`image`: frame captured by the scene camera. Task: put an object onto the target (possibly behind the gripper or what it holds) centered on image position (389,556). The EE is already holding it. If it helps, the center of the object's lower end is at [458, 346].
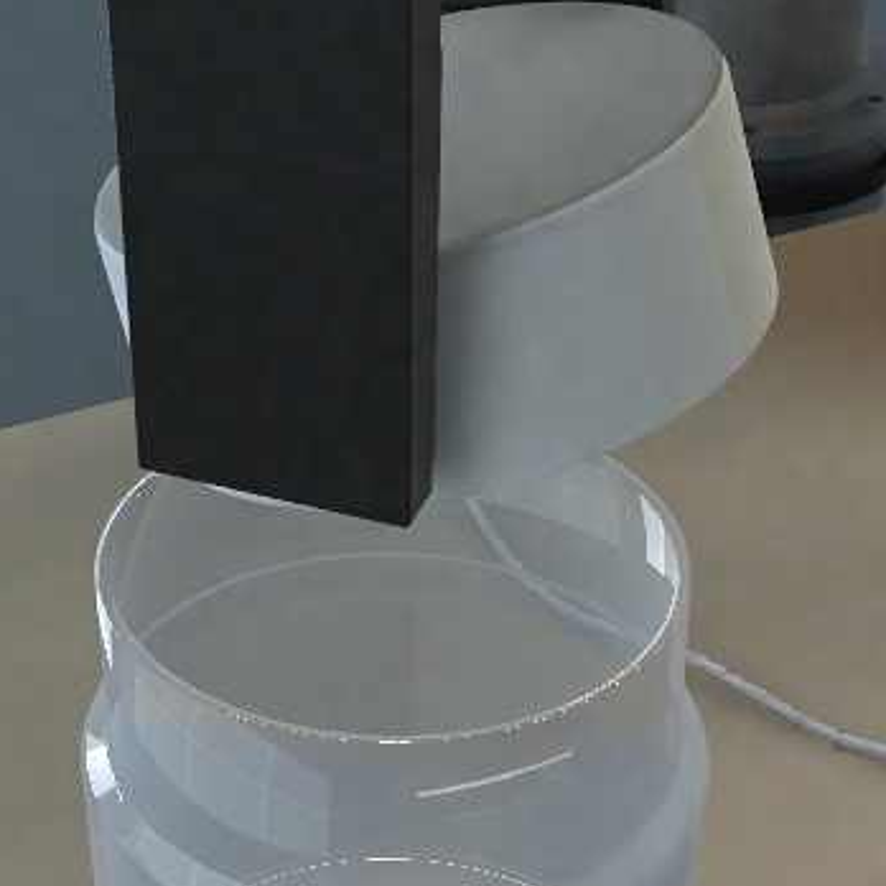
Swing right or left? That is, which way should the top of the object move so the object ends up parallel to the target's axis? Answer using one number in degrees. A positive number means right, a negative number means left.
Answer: 14
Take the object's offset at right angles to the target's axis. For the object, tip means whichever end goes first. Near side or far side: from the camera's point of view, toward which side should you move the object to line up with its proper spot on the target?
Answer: Near side
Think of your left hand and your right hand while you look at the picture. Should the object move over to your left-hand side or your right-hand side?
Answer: It should move over to the left-hand side.
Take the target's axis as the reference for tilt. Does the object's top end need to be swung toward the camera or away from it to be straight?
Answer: The top end needs to be swung toward the camera.
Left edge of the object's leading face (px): [157, 408]
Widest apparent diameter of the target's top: 598 px
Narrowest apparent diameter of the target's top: 345 px
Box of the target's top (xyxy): [93, 399, 691, 744]
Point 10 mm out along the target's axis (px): [389, 480]
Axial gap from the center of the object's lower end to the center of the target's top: 17.2 mm
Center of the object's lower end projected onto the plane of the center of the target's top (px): [455, 476]
